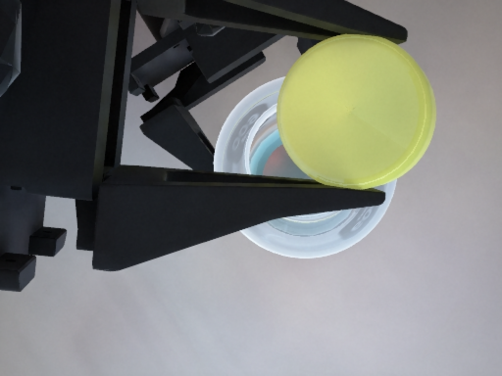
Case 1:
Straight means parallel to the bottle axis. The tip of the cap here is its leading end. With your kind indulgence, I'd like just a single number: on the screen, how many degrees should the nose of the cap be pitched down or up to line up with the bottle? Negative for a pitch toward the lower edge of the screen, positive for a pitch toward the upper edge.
-4°

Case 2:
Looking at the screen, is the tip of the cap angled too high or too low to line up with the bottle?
Too high

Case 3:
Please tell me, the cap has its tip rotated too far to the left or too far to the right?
Too far to the right.

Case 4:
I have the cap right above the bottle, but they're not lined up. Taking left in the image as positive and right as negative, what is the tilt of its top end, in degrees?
14°

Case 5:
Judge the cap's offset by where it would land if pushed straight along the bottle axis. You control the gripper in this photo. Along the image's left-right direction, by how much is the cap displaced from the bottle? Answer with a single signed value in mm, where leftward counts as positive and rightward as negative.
-16.2 mm

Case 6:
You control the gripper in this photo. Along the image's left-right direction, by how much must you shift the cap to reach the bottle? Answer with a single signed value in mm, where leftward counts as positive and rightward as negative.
+16.2 mm

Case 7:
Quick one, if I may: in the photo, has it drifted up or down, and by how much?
Up, 10.9 mm
